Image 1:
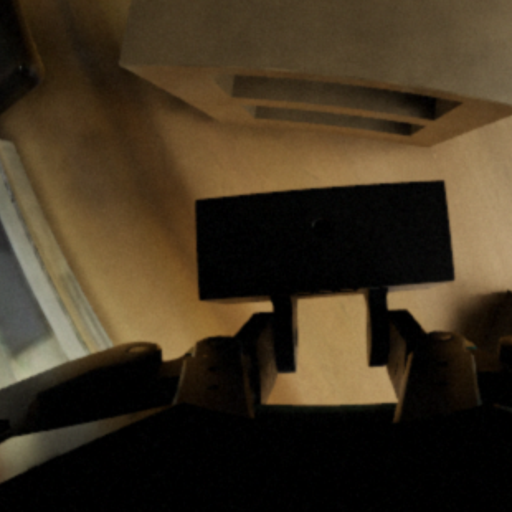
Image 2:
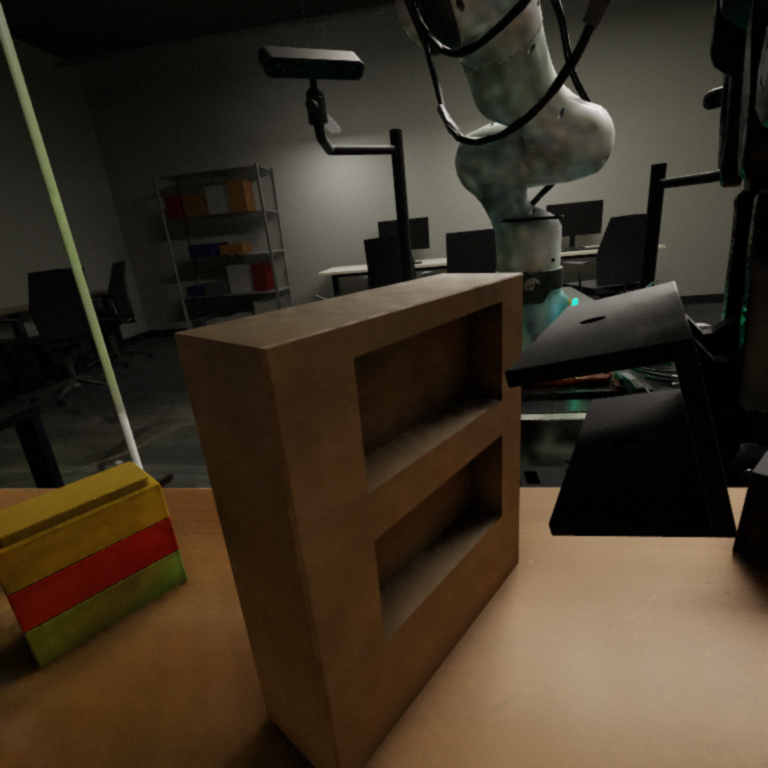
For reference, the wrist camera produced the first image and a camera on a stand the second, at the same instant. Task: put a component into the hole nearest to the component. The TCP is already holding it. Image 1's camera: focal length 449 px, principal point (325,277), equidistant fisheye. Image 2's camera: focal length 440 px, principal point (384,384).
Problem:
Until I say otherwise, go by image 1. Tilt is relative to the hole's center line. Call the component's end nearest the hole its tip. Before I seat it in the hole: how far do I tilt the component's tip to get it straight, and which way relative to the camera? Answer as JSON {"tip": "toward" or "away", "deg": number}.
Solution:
{"tip": "toward", "deg": 17}
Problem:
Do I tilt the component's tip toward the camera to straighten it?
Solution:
Yes.
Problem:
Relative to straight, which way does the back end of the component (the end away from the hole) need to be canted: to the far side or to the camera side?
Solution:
Far side
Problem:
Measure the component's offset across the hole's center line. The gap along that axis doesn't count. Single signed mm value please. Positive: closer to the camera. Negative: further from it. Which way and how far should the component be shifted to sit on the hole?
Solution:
-2.8
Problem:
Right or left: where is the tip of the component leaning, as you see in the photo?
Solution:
left
